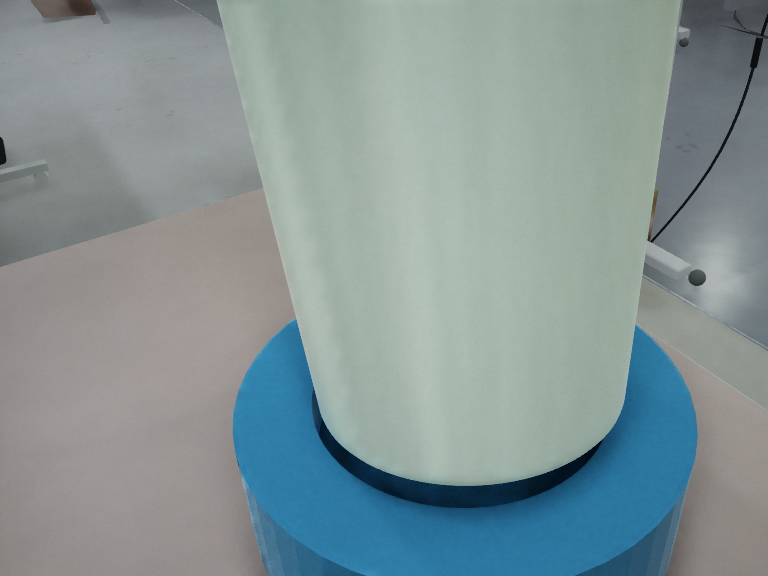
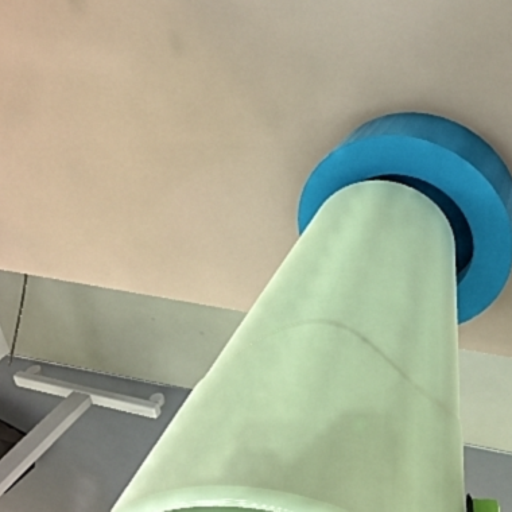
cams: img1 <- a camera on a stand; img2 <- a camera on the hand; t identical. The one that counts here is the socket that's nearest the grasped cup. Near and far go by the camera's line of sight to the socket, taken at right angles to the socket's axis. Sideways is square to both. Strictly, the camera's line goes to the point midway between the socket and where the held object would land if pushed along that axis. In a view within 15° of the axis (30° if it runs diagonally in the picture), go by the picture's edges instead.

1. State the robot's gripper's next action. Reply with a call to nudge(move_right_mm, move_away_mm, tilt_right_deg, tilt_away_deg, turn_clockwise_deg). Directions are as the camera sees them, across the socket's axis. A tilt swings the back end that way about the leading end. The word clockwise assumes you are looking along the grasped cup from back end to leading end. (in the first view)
nudge(-2.6, 6.8, 3, -8, 0)
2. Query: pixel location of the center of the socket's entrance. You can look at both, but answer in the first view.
(458, 389)
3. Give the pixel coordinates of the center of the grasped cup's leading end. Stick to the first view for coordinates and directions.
(469, 389)
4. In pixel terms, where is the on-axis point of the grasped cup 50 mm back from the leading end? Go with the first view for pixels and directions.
(454, 175)
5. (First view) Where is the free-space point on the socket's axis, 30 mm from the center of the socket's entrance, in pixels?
(457, 284)
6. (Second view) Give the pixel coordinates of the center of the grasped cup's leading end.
(383, 242)
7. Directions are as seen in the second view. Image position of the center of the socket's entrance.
(401, 241)
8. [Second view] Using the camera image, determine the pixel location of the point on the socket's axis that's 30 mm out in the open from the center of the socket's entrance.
(382, 275)
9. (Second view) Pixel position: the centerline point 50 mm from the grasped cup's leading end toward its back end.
(363, 311)
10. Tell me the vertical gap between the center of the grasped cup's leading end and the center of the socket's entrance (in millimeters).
6 mm
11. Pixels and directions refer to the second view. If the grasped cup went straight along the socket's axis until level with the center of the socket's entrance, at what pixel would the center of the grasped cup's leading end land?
(387, 235)
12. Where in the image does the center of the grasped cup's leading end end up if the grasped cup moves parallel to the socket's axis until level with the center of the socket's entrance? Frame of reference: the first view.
(469, 410)
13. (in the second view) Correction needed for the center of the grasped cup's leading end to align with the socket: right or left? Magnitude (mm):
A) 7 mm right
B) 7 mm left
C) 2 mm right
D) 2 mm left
A
